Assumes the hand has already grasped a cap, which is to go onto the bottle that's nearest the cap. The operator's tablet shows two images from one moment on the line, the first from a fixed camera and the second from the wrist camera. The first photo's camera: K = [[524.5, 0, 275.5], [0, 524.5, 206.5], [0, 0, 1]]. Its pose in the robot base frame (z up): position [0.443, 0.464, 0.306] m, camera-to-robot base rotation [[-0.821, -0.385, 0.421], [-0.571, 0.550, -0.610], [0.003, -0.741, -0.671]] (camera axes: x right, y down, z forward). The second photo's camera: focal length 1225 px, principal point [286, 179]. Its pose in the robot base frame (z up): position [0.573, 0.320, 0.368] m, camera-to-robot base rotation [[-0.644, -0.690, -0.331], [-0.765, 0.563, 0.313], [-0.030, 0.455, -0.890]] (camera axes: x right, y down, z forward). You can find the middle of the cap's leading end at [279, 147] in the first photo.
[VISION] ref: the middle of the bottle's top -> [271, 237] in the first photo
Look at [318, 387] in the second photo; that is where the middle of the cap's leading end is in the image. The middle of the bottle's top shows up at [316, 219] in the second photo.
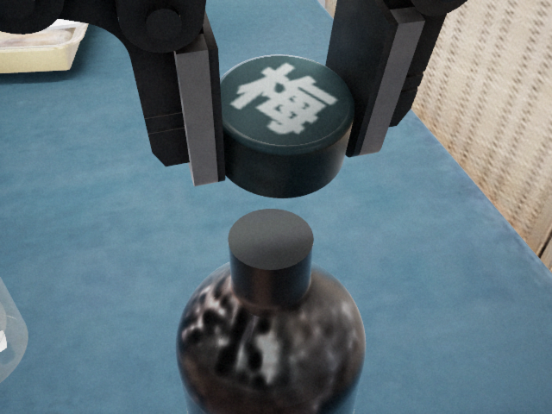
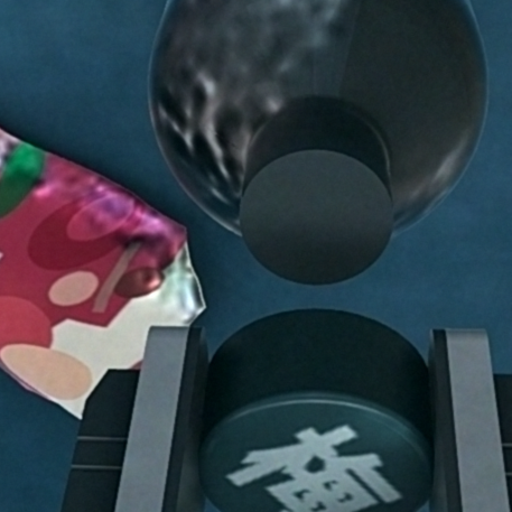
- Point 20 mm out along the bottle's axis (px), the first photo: [270, 182]
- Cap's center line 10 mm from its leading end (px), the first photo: [282, 115]
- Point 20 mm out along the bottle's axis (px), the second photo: [315, 288]
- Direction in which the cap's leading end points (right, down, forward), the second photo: [0.04, -0.63, 0.78]
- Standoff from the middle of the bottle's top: 35.0 mm
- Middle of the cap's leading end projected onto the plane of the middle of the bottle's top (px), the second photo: [319, 252]
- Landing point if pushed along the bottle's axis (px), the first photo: [278, 252]

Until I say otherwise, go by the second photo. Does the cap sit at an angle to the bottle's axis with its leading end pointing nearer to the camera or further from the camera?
Nearer

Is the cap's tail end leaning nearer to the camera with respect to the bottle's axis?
No

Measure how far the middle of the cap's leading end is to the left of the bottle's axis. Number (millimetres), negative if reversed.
-0.6

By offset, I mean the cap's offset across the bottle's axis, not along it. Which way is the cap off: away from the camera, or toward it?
away

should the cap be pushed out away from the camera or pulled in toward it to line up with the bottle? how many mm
pulled in toward the camera, 6.0 mm

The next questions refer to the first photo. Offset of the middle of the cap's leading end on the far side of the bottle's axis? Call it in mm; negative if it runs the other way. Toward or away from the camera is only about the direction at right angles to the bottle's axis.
-5.6

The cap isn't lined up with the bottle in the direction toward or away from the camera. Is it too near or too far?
Too near

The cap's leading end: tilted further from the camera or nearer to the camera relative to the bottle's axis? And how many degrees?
11 degrees further

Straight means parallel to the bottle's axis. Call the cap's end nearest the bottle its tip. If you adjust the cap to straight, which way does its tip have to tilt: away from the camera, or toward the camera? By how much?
Toward the camera, 11 degrees
